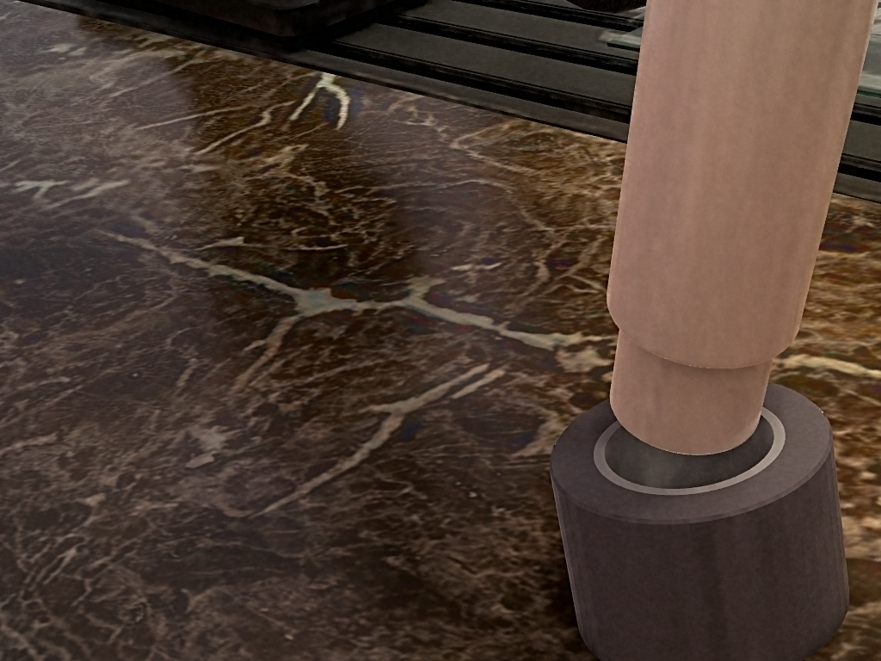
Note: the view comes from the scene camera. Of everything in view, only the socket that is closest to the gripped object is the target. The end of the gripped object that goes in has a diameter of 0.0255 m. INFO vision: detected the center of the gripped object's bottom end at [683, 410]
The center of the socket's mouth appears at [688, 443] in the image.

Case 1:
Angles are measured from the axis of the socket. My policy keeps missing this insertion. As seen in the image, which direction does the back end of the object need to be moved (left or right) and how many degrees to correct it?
Left, 15 degrees
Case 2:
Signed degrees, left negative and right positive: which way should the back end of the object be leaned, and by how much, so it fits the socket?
-15°
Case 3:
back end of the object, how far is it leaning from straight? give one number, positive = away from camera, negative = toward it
-10°
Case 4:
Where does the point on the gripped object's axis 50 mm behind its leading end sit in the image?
[731, 154]
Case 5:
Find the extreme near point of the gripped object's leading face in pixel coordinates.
[687, 458]
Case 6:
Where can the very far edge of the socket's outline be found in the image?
[682, 402]
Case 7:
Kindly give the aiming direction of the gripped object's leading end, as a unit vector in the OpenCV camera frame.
[-0.07, 0.81, 0.59]
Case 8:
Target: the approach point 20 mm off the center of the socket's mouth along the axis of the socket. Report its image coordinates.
[673, 339]
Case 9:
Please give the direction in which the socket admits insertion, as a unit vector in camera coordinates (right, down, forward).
[0.18, 0.88, 0.43]
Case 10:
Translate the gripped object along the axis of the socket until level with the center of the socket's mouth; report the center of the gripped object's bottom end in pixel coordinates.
[688, 442]
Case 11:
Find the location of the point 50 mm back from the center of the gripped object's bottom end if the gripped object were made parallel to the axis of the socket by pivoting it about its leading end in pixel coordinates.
[643, 134]
